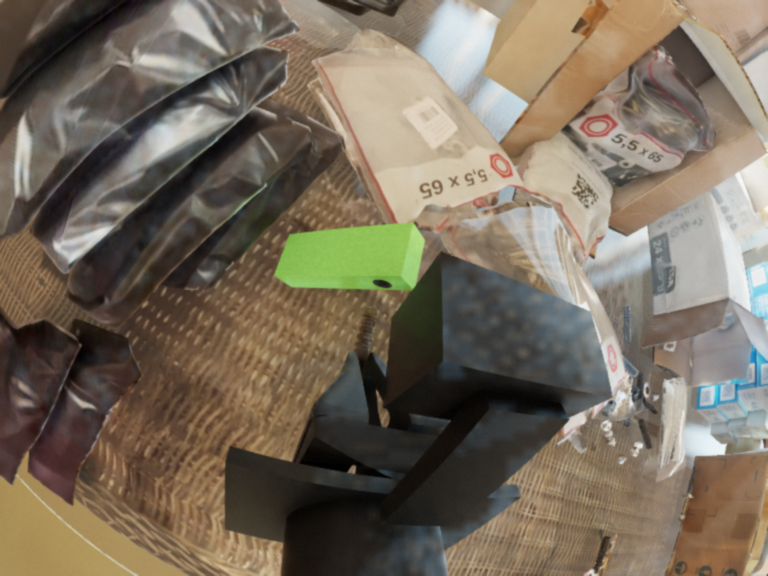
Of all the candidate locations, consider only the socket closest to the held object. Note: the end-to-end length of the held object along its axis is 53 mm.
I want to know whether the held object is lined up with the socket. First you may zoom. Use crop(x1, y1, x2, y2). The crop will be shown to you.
crop(320, 250, 440, 370)
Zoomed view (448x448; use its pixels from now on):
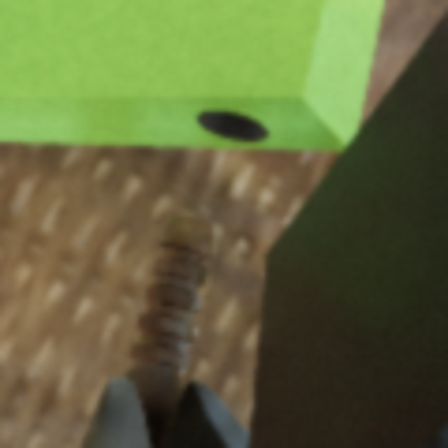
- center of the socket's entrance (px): (232, 126)
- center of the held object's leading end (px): (193, 220)
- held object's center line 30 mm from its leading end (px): (148, 402)
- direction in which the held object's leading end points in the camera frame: [0.23, -0.94, 0.26]
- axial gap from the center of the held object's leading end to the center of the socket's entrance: 14 mm
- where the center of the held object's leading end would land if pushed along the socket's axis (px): (212, 143)
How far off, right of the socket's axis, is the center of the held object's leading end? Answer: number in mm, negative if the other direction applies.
-2
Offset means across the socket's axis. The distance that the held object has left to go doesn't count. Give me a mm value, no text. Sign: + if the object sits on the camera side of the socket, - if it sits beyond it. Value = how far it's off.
-9
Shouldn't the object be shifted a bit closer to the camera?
Yes
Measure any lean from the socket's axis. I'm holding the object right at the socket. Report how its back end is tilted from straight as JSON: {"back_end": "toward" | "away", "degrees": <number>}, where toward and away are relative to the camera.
{"back_end": "away", "degrees": 5}
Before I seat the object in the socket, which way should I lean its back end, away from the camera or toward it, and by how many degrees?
Toward the camera, by 5 degrees.
